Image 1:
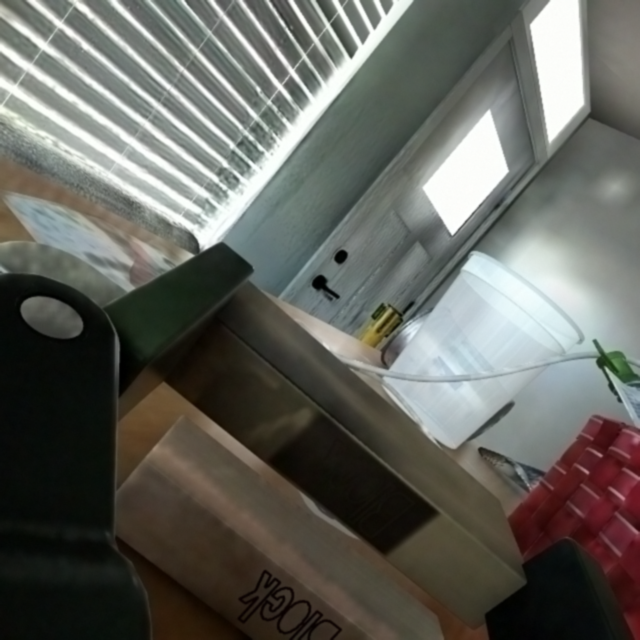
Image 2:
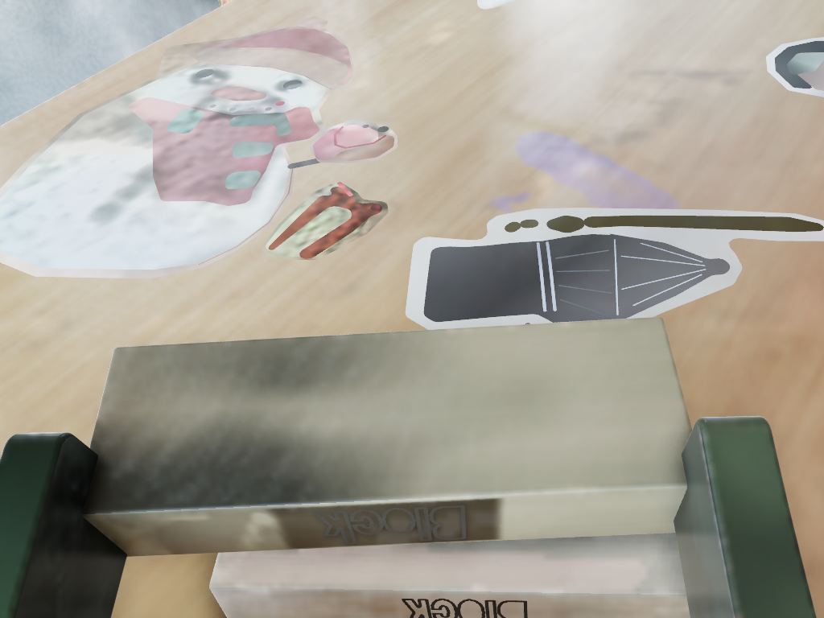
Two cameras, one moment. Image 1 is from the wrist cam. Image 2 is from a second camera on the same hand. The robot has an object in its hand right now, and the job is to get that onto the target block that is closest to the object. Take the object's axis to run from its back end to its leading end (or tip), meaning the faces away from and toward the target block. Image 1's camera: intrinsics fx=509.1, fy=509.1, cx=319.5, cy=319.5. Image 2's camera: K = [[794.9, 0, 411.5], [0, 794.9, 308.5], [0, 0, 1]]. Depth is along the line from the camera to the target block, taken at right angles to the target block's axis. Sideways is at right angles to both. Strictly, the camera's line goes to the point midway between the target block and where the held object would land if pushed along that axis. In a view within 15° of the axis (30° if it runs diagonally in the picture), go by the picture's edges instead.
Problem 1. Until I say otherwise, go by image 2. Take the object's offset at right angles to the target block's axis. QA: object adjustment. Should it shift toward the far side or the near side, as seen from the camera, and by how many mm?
Near side, 1 mm

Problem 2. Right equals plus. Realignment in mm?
8 mm

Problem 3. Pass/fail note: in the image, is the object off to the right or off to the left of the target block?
Off to the left

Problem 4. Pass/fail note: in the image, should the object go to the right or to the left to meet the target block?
To the right

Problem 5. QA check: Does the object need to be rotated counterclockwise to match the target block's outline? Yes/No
No

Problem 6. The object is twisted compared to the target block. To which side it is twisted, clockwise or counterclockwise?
Counterclockwise

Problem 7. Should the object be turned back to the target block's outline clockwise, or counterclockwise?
clockwise

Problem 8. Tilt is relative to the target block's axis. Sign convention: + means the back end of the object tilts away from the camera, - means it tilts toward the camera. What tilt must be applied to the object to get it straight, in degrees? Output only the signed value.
+10
